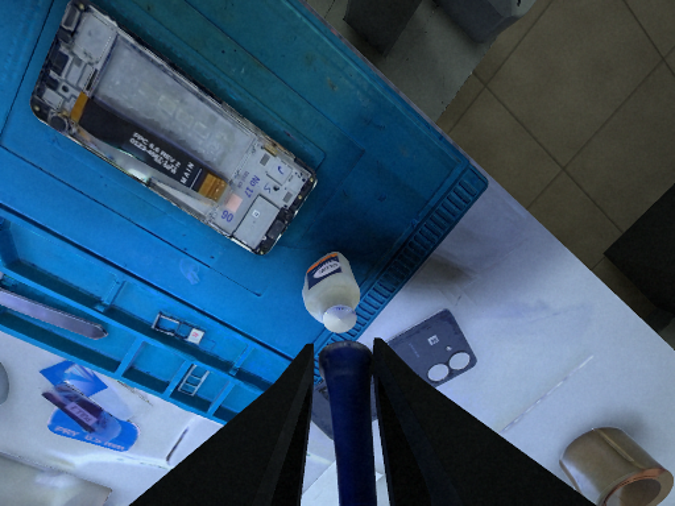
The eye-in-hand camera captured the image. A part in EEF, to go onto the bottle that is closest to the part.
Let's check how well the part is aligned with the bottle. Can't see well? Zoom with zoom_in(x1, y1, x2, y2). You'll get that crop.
zoom_in(170, 186, 490, 506)
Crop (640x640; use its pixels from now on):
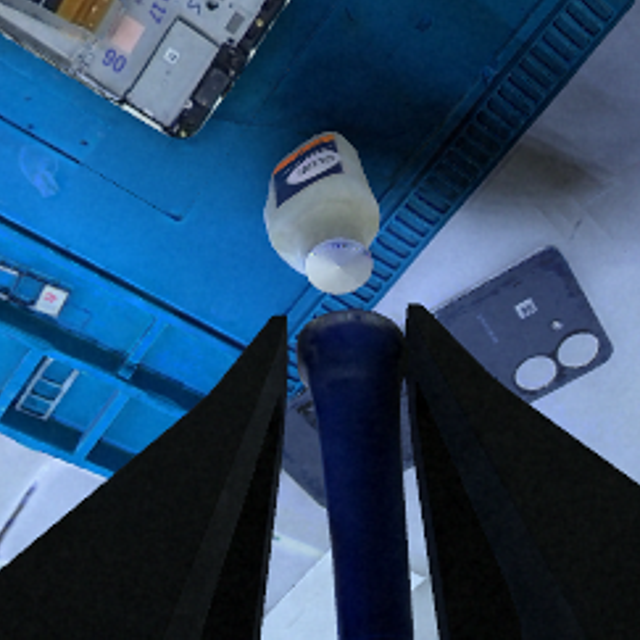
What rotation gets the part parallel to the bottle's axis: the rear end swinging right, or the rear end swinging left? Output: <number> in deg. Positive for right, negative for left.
3
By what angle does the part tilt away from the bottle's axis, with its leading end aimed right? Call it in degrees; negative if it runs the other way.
3
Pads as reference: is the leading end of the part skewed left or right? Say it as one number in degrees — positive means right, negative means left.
-3
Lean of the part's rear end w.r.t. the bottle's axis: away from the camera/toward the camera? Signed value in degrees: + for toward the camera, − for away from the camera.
-10
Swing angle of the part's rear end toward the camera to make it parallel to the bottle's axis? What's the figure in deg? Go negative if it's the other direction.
10
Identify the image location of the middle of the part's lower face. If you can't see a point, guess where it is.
(350, 344)
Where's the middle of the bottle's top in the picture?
(338, 267)
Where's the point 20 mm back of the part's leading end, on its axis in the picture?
(359, 439)
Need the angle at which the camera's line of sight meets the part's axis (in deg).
51°
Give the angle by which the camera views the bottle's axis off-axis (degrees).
32°
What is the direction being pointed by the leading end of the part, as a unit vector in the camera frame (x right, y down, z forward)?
[-0.05, -0.48, 0.88]
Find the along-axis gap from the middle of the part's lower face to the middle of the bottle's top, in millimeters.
29 mm
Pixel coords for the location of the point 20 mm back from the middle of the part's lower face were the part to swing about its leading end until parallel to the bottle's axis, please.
(363, 424)
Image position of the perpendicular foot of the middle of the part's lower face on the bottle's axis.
(351, 343)
